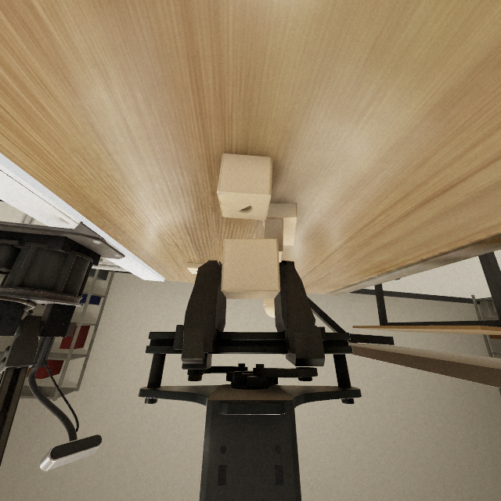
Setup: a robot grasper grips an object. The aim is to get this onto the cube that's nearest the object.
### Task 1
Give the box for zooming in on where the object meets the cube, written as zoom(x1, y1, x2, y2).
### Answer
zoom(170, 170, 320, 320)
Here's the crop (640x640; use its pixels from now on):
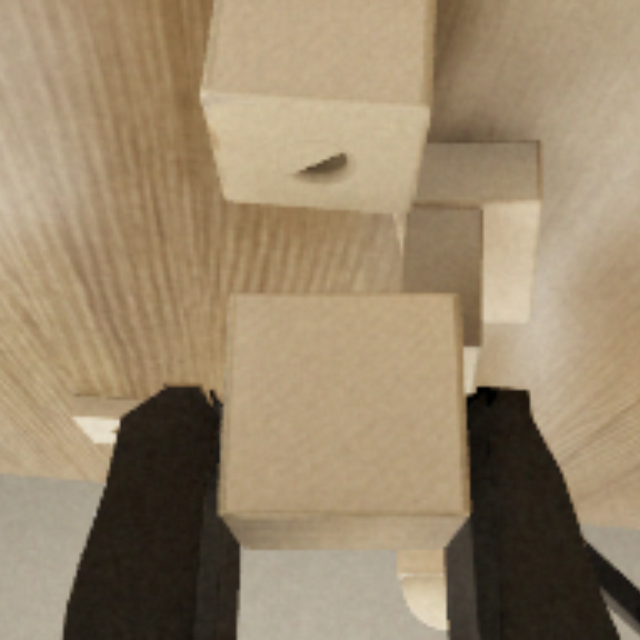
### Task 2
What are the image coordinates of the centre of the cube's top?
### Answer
(316, 163)
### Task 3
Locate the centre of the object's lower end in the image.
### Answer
(345, 332)
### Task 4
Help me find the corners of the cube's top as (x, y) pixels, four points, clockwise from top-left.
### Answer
(198, 95), (433, 112), (411, 218), (221, 204)
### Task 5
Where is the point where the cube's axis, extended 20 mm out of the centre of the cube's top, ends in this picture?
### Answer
(304, 286)
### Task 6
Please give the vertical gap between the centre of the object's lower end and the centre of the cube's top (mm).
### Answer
23.7 mm
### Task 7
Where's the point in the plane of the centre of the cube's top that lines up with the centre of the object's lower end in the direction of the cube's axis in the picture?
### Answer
(355, 191)
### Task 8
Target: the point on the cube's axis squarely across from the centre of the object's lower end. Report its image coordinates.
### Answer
(302, 310)
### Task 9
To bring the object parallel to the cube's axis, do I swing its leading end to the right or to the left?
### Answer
right
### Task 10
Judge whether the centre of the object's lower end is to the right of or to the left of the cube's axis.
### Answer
right
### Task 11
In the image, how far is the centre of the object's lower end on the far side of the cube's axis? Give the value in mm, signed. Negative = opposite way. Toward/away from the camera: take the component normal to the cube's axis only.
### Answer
+7.2
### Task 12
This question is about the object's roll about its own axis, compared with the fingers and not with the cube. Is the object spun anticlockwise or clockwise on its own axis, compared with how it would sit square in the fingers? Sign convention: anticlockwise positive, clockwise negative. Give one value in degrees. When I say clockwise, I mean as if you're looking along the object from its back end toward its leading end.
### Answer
+0.7
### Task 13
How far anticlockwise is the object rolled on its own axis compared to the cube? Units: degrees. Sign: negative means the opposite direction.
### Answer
+1.3
